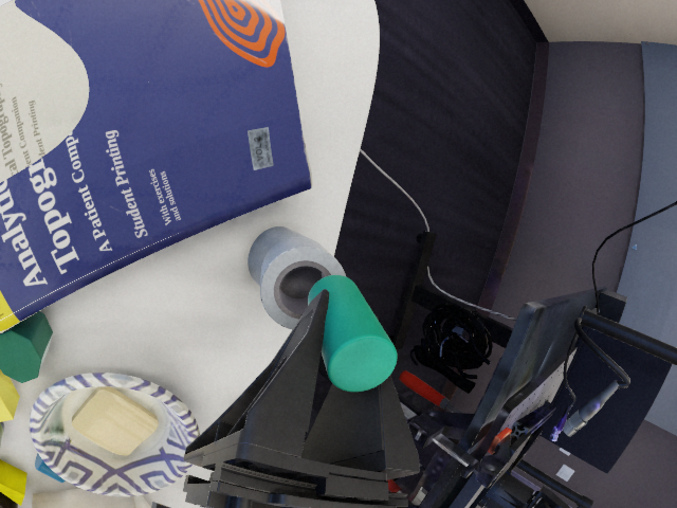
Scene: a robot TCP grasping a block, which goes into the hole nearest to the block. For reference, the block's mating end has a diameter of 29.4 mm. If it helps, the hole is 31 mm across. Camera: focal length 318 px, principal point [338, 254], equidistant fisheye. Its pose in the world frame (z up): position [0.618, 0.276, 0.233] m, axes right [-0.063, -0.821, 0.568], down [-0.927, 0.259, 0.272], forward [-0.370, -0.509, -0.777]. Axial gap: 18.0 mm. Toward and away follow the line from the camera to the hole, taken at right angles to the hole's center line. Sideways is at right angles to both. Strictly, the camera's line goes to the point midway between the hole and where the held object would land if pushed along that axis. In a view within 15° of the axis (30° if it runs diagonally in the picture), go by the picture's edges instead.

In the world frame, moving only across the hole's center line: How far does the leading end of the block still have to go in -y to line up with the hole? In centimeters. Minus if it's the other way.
-1.3
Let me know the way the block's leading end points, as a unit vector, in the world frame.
[-0.03, -0.37, -0.93]
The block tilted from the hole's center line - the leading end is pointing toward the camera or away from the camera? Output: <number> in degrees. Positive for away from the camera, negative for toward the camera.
-7
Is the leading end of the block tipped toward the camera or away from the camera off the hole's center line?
toward
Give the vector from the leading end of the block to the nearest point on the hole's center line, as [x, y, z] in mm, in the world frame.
[1.0, 12.9, -5.1]
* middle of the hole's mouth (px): [304, 290]
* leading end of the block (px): [333, 298]
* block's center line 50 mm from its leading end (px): [357, 349]
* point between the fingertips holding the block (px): [346, 309]
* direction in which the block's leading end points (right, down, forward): [-0.22, -0.32, 0.92]
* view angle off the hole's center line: 19°
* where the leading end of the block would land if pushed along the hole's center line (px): [327, 288]
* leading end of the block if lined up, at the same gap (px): [308, 300]
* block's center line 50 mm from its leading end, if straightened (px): [358, 336]
